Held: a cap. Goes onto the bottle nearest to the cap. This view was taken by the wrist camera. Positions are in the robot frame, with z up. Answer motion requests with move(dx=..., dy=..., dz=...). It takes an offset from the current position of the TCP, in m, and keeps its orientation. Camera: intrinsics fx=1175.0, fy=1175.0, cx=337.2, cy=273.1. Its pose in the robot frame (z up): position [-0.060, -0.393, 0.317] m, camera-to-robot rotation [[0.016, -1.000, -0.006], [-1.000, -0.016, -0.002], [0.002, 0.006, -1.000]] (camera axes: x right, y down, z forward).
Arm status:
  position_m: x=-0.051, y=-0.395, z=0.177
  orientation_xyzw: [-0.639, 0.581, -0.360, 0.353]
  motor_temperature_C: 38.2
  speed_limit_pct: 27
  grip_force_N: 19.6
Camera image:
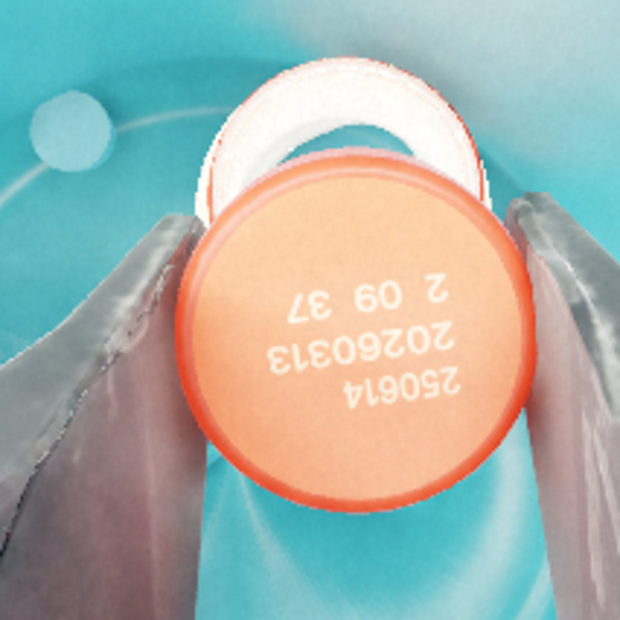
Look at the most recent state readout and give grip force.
19.6 N
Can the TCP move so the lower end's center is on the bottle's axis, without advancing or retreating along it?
move(dx=0.016, dy=0.001, dz=0.000)
